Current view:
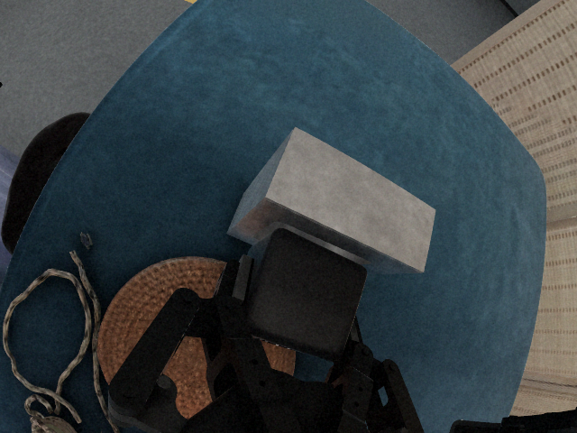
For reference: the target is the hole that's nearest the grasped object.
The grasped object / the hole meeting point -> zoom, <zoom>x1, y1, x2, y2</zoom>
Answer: <zoom>190, 180, 400, 390</zoom>
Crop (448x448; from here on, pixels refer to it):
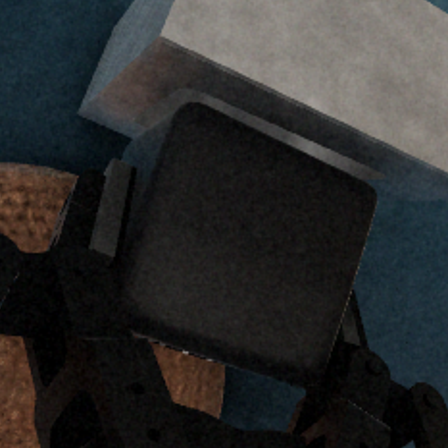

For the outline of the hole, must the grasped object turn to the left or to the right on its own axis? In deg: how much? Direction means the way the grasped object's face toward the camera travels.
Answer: right, 0.2°

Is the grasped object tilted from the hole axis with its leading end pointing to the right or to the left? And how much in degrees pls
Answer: left, 1.0°

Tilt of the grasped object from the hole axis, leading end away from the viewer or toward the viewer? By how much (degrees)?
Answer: away, 3.9°

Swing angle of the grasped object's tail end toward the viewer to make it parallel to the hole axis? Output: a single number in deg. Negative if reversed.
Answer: -3.9

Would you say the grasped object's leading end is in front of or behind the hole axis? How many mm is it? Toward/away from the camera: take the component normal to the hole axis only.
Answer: Can't tell exactly from this view: somewhere between 2 mm in front and 10 mm behind. A closer look or another angle would help.

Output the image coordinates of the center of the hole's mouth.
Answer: [243, 145]

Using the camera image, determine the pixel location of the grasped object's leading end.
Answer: [241, 156]

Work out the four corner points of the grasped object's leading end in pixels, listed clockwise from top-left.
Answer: [129, 135], [192, 93], [380, 179], [272, 196]

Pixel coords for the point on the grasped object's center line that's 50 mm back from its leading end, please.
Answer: [184, 323]

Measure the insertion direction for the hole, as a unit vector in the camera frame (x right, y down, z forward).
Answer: [0.34, -0.90, 0.29]

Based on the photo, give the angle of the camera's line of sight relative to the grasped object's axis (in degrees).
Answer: 75.1°

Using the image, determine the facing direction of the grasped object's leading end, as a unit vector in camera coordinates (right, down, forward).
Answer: [0.32, -0.88, 0.36]

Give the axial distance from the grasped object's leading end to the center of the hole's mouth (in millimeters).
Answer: 3 mm

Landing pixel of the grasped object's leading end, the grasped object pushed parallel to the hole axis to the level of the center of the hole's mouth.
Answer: [244, 146]

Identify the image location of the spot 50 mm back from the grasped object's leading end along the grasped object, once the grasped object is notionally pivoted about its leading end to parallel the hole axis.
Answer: [181, 322]
